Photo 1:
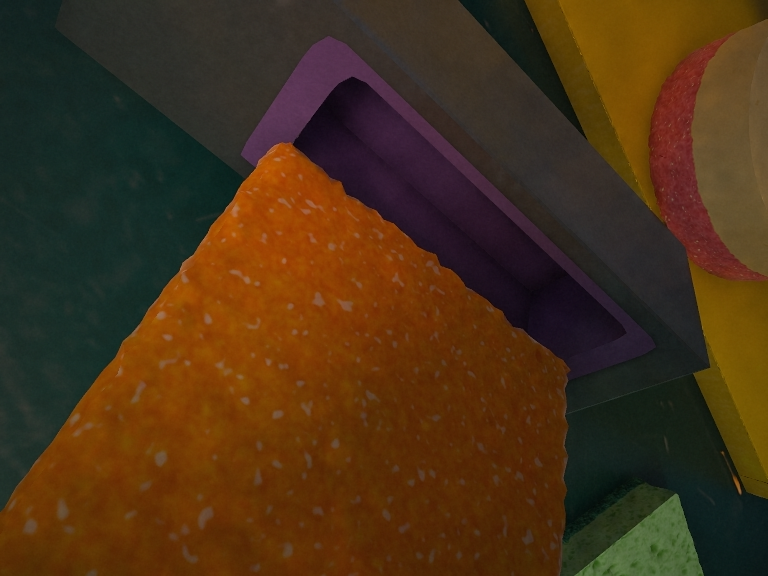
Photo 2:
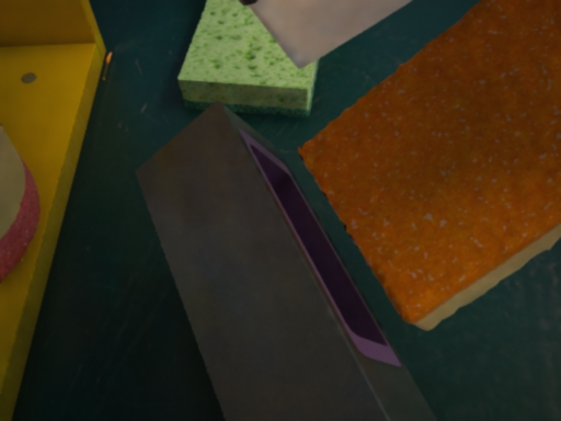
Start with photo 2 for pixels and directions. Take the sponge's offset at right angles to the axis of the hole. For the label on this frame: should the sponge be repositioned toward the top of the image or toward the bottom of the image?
Top
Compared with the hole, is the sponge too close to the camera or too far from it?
Too far
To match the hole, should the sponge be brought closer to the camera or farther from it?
Closer
